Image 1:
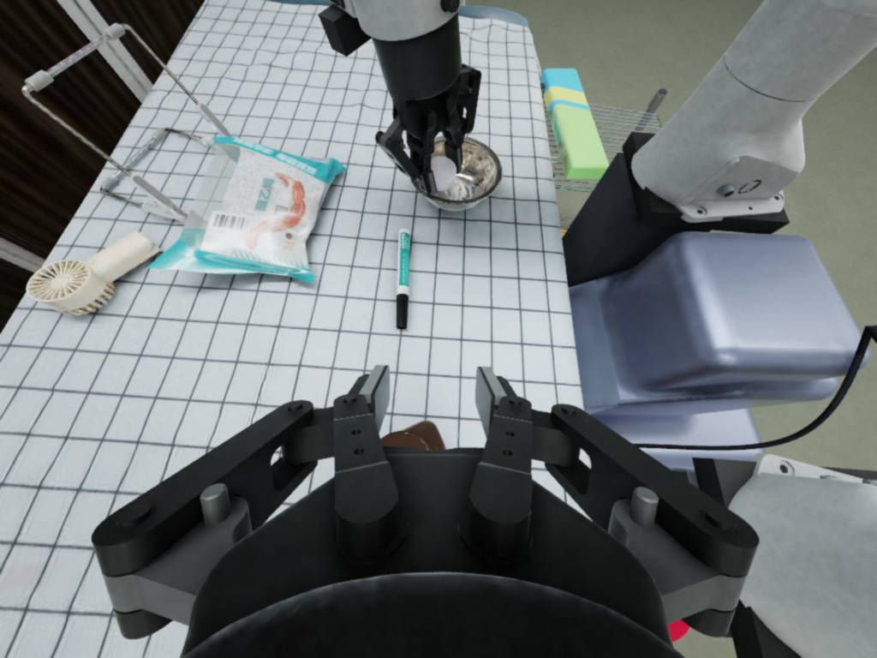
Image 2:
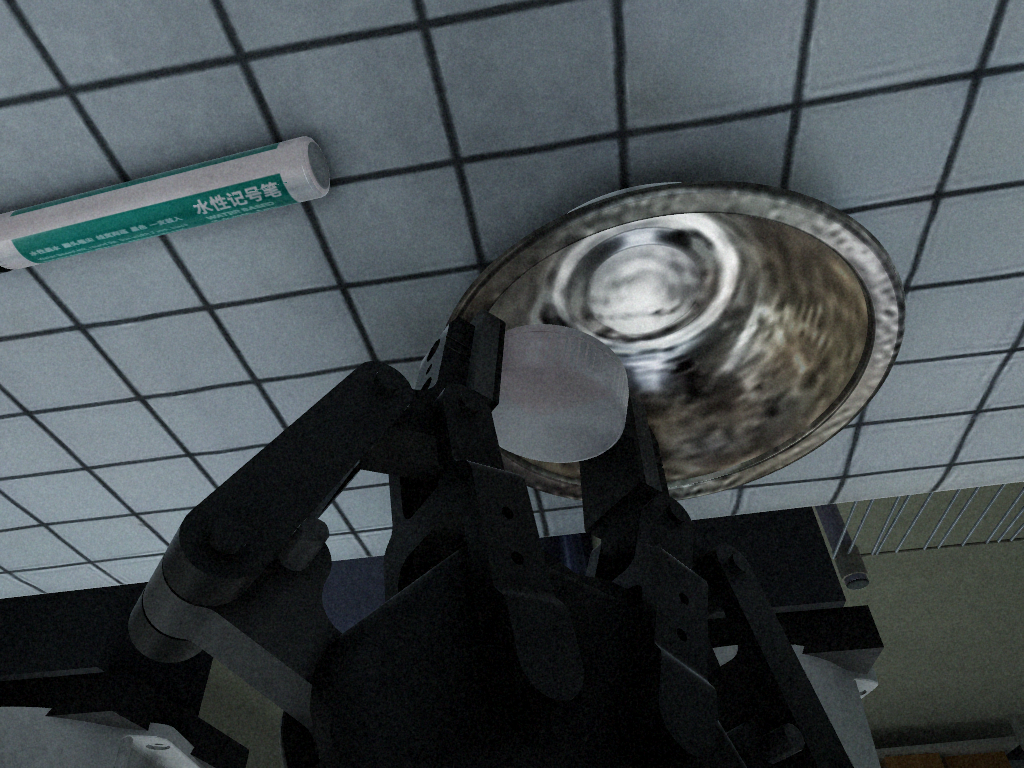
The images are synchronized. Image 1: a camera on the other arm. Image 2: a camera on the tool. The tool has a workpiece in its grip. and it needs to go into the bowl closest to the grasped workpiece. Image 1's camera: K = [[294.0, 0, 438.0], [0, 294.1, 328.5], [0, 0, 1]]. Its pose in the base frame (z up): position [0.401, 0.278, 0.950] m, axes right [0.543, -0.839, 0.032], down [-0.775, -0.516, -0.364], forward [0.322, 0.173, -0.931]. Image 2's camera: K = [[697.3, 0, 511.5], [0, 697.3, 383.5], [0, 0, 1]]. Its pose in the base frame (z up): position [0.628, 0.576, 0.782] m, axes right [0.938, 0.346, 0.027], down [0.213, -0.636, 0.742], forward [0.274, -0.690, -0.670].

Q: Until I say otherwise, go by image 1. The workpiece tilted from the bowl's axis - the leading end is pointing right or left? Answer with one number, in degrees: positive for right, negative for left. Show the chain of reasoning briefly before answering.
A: Leading end at (440, 177)
10 mm back along its center line: (440, 172)
If it were straight, that would be at (440, 170)
The difference has a component of 0.0 px left
At about 0.76 px/mm, that's 0.0 / 0.76 = 0.0 mm
Its back end leans asin(0.0 / 10) = 0° that way
Answer: 0

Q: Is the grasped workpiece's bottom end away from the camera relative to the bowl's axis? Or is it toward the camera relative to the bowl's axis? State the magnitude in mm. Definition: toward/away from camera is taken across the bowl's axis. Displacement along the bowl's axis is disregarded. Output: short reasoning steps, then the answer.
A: Image 1: leading end at (440, 177), bowl at (455, 168)
Image 2: leading end at (552, 377), bowl at (659, 384)
Let g be the gap along the axis, d the offset away from image 1's camera, and s the offset to the right in image 1
s ≈ -20.0 mm
In image 1 it looks -12.2 mm out along the axis: 0.77 g + 0.64 d + 0.02 s = -12.2
In image 2 it looks -27.3 mm across the axis (right is positive): 0.99 d - 0.15 s = -27.3
Solving: g = 10.1 mm, d = -30.6 mm
Answer: Toward, 30.6 mm

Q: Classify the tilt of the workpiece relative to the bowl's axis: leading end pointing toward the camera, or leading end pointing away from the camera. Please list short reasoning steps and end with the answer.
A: Leading end at (440, 177)
10 mm back along its center line: (440, 172)
If it were straight, that would be at (440, 170)
The difference has a component of 1.2 px toward the camera
At about 0.56 px/mm, that's 1.2 / 0.56 = 2.1 mm
Its back end leans asin(2.1 / 10) = 12° that way, so its leading end points away from the camera
Answer: Away

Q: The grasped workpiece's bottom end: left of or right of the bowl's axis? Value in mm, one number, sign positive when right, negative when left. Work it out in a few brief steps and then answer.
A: Leading end at (440, 177), bowl at (455, 168)
Gap along the axis ≈ 10.0 mm
Pushed straight in, it lands at (440, 183)
Its miss has a component of 14.3 px left
Scale that way ≈ 0.71 px/mm
Offset = 14.3 / 0.71 = 20.1 mm
Answer: -20.1
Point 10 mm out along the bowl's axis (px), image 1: (456, 162)
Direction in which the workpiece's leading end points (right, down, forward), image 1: [-0.02, 0.16, 0.99]
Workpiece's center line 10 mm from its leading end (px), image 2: (546, 405)
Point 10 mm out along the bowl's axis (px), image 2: (665, 410)
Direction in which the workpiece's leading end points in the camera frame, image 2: [0.18, -0.75, 0.64]
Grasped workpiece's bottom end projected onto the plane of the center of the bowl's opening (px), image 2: (550, 351)

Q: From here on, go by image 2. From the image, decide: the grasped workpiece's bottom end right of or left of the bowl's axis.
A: Left

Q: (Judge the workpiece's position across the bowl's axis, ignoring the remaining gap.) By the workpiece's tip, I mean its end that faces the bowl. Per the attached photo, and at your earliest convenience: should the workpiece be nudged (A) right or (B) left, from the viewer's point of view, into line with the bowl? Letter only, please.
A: A
